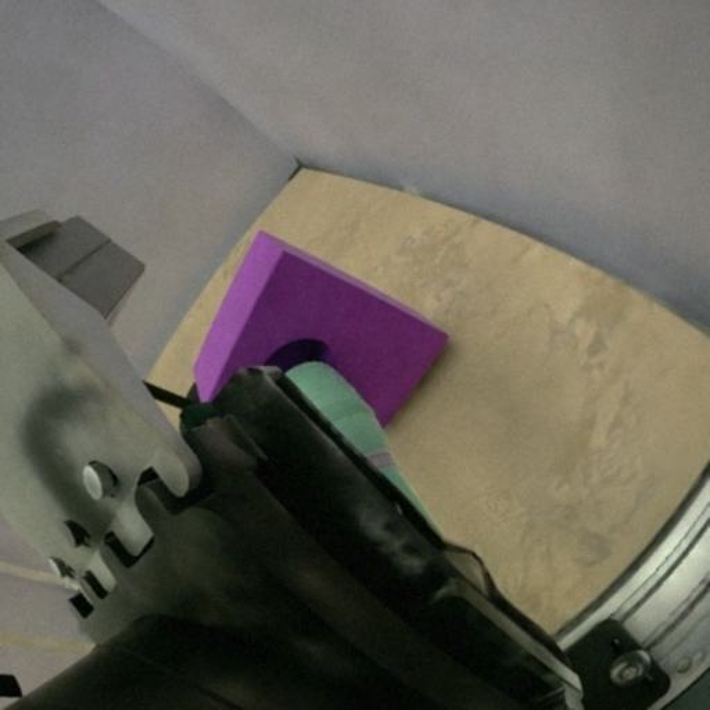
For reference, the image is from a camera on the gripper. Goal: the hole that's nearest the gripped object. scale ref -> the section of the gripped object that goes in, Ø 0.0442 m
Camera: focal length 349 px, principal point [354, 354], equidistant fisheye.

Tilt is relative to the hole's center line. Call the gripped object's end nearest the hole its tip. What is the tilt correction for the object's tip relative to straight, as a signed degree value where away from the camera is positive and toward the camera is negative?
+8°
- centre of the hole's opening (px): [298, 375]
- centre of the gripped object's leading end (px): [301, 383]
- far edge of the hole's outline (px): [314, 400]
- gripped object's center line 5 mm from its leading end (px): [305, 389]
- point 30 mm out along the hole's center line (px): [321, 410]
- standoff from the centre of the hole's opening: 6.2 mm
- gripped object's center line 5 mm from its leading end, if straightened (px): [305, 388]
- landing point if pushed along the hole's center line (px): [297, 376]
